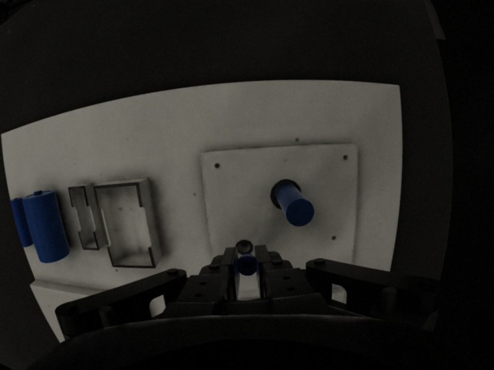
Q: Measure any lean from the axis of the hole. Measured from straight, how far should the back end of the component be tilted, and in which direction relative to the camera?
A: 18°, away from the camera
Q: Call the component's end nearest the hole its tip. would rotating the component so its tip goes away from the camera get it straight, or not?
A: no
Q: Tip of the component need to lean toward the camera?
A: Yes
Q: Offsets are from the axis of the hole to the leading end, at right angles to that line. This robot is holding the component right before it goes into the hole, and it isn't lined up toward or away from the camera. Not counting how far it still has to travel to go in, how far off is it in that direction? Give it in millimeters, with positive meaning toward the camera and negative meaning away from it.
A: -3.4 mm
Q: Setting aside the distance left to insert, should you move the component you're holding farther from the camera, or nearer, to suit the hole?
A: Nearer
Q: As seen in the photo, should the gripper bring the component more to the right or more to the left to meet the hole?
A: It should bring it more to the left.
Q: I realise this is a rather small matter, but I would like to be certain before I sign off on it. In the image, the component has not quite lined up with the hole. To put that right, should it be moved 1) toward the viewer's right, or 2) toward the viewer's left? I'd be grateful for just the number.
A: 2
